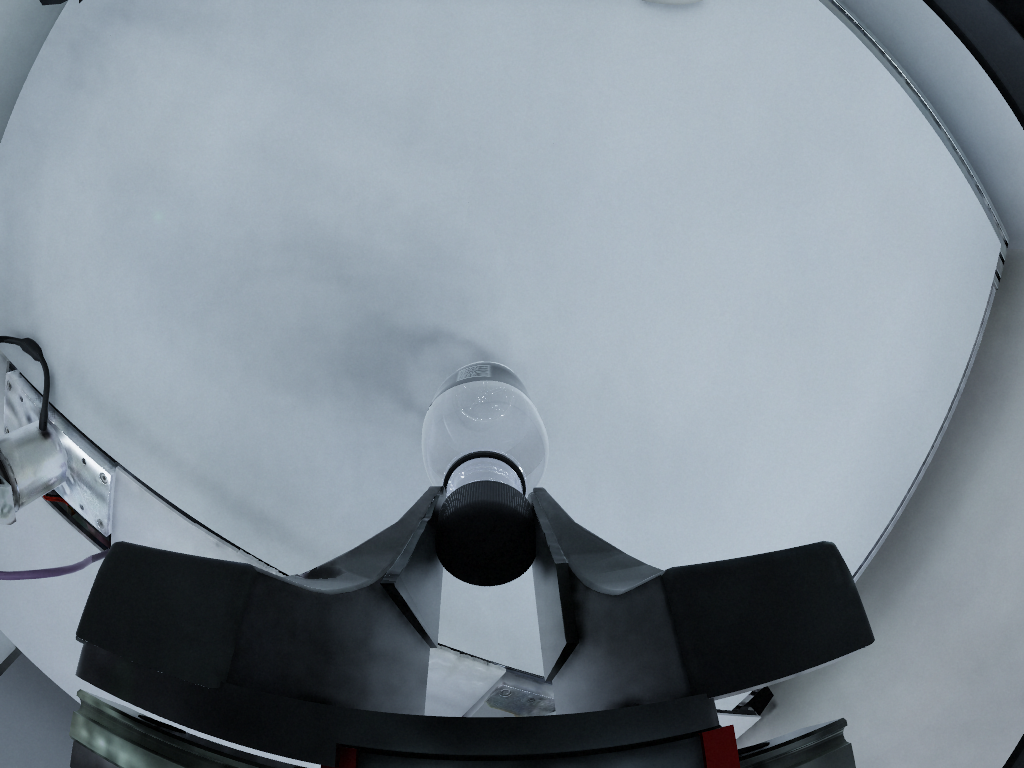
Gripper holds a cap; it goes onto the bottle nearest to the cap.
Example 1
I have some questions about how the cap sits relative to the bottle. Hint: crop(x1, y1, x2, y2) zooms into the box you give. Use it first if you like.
crop(400, 420, 580, 600)
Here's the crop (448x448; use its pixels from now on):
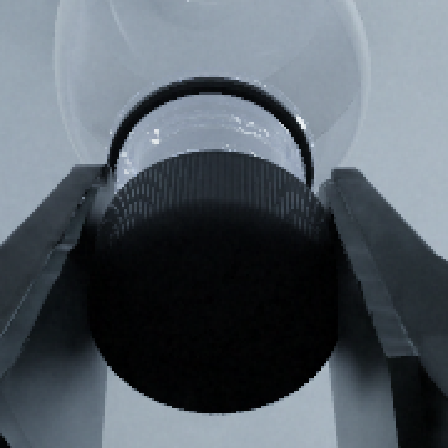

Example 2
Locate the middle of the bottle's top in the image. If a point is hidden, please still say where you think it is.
[211, 223]

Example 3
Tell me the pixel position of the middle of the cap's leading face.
[216, 256]

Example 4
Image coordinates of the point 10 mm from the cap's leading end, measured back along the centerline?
[215, 300]

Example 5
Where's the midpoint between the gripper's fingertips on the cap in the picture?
[215, 153]

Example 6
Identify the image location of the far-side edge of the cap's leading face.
[218, 353]

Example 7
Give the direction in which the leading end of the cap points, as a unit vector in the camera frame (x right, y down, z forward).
[-0.04, -0.23, 0.97]

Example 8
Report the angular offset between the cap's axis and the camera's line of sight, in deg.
31 deg

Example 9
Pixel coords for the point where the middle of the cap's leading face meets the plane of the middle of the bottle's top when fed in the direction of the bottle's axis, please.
[214, 202]

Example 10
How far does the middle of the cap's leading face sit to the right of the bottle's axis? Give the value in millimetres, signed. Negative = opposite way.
0.6

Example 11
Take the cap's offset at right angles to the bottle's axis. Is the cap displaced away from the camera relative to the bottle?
No

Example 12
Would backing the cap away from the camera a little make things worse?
No
